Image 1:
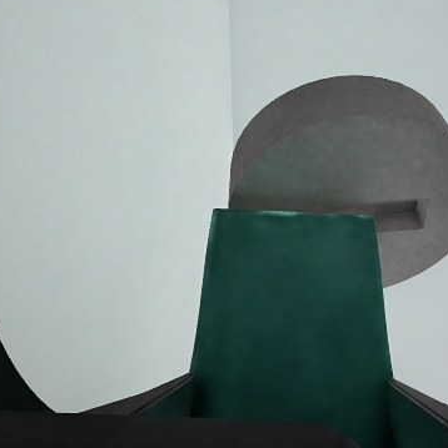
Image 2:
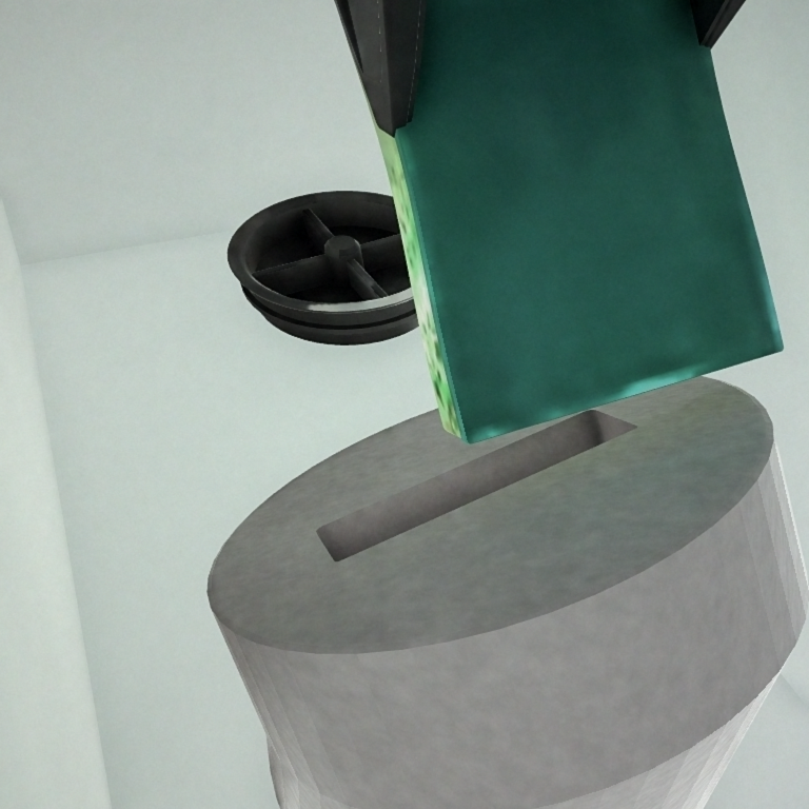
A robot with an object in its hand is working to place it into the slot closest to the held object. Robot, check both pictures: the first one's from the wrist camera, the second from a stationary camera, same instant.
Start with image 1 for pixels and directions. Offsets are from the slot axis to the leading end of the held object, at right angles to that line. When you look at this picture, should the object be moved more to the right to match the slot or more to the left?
right
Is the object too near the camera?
Yes
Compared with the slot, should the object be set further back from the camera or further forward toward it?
Further back
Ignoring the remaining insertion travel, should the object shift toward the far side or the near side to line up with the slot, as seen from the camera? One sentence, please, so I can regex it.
It should shift toward the far side.
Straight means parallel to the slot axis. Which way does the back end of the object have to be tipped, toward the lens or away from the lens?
Toward the lens
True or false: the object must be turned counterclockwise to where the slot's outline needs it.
True
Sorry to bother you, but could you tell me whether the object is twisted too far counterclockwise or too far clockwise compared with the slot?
Clockwise
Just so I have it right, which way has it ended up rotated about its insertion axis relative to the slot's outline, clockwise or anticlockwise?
Clockwise
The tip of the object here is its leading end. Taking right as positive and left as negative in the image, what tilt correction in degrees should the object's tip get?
-7°
